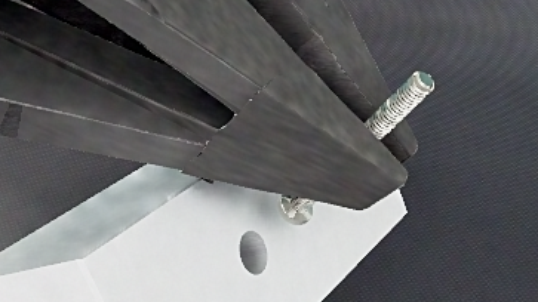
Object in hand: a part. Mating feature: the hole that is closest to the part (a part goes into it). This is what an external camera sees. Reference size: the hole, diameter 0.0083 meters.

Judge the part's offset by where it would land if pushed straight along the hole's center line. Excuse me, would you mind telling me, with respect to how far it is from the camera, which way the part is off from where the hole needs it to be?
Too far from the camera
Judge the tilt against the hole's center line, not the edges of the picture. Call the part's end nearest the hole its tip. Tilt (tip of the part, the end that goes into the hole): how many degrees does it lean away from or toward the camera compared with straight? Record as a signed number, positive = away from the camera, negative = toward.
16°
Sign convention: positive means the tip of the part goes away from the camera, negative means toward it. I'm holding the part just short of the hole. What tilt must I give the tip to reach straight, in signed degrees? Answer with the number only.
-16
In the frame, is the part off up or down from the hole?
up
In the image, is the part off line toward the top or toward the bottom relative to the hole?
Toward the top
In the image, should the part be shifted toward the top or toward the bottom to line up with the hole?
Toward the bottom
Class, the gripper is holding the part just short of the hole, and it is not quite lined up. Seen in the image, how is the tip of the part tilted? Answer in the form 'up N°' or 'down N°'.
down 21°
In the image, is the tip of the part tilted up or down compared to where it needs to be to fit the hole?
down
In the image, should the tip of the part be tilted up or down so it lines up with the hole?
up
